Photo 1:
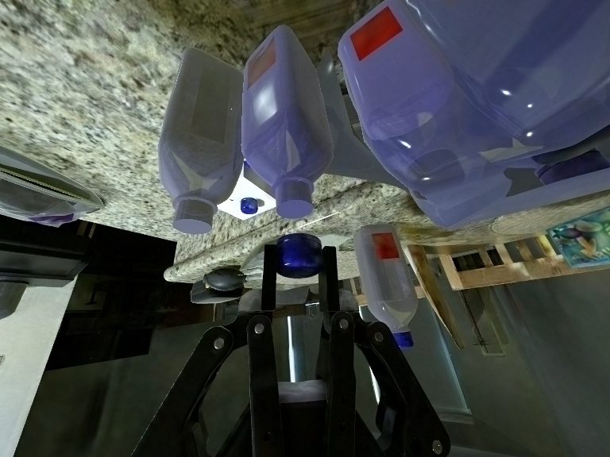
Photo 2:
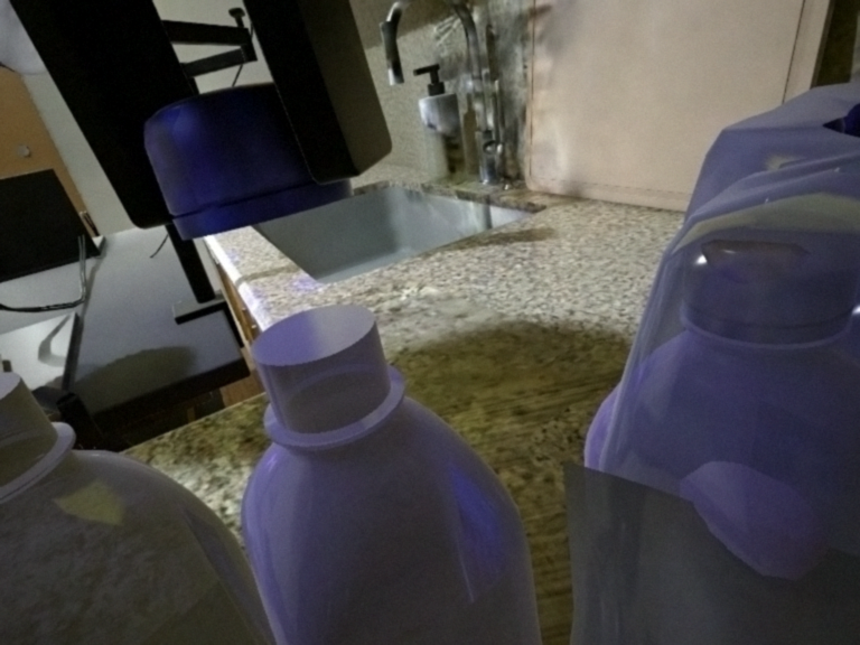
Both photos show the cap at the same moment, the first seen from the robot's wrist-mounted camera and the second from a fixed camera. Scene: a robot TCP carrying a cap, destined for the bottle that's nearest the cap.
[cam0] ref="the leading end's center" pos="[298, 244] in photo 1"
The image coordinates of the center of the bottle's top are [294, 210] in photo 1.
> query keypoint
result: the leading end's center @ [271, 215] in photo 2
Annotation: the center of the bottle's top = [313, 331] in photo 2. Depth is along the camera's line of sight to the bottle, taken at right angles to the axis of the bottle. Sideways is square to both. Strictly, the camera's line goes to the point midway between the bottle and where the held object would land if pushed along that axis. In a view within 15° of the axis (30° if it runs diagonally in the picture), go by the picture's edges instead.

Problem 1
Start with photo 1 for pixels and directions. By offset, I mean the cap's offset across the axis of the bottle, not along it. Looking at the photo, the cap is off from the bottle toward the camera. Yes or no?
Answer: No
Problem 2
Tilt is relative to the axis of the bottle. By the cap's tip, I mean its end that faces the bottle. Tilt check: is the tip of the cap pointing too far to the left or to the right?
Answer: right
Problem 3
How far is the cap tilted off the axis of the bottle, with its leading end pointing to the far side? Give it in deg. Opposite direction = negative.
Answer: 7
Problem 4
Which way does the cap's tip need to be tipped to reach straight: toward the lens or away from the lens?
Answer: Toward the lens, by 7°.
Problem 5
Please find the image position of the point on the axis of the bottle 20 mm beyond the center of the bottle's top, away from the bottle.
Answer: [297, 236]
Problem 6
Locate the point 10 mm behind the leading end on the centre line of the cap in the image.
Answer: [298, 258]
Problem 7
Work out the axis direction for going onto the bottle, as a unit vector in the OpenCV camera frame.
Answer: [-0.10, -0.90, 0.42]
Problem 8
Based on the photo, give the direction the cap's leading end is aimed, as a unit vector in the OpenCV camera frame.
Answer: [-0.03, -0.85, 0.52]
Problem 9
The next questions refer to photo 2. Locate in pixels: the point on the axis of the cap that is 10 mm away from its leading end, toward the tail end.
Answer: [251, 158]
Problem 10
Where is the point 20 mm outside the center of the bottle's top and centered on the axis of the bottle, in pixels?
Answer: [283, 238]
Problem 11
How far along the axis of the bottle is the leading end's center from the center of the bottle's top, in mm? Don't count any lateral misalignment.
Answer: 25.1 mm
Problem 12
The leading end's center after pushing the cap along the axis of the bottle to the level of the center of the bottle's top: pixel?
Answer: [310, 336]
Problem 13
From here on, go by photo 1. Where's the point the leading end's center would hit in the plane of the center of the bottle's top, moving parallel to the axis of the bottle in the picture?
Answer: [295, 211]
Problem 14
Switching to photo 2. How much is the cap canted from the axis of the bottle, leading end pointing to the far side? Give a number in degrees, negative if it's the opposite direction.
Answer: -8
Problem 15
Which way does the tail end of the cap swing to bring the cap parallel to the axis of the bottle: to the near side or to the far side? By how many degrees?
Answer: 8 degrees to the near side
